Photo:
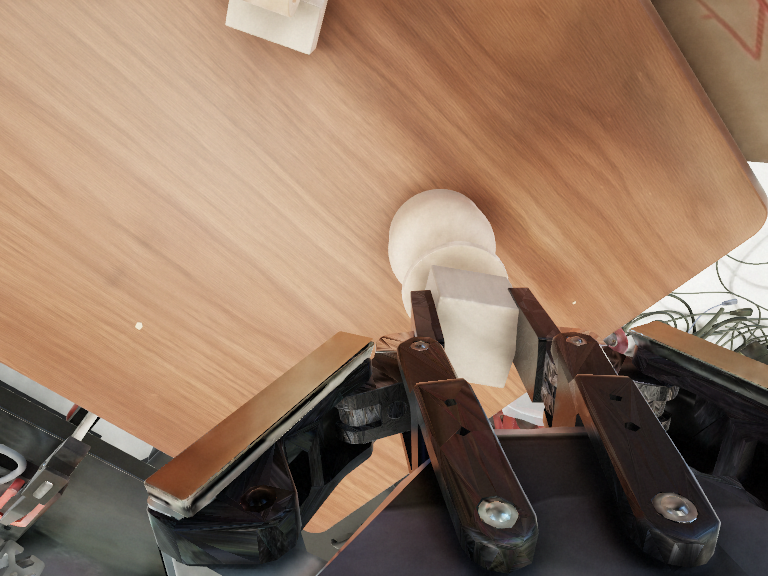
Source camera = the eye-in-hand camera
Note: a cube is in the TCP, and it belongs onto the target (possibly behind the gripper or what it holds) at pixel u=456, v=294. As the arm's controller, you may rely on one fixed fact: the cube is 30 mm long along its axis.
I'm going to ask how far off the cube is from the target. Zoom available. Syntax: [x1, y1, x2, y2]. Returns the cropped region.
[340, 240, 550, 450]
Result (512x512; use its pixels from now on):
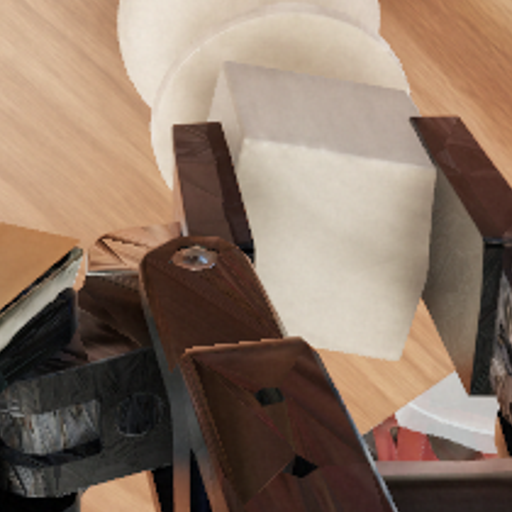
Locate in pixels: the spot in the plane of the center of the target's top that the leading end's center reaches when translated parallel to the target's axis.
(286, 142)
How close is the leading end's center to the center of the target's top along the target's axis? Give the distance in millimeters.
5.2 mm
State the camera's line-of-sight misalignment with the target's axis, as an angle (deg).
32 deg
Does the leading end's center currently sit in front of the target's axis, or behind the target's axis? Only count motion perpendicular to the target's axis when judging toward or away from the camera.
behind
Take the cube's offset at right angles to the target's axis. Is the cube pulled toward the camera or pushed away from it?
pushed
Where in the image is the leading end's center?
(291, 159)
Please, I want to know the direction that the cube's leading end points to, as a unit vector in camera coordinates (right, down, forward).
[0.01, -0.37, 0.93]
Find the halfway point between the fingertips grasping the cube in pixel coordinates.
(309, 182)
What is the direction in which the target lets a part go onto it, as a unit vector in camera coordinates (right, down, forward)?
[-0.04, -0.49, 0.87]
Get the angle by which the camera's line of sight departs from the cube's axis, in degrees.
25 deg
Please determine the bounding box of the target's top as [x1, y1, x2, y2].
[152, 13, 413, 238]
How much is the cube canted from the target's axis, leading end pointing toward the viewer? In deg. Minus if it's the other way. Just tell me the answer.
-8
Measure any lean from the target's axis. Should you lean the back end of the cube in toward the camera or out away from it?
away
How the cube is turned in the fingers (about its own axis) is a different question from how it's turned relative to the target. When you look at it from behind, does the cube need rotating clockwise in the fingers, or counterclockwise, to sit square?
counterclockwise
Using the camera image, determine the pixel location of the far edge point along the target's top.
(316, 232)
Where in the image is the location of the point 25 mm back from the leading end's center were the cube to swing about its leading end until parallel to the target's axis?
(323, 257)
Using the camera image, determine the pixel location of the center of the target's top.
(283, 132)
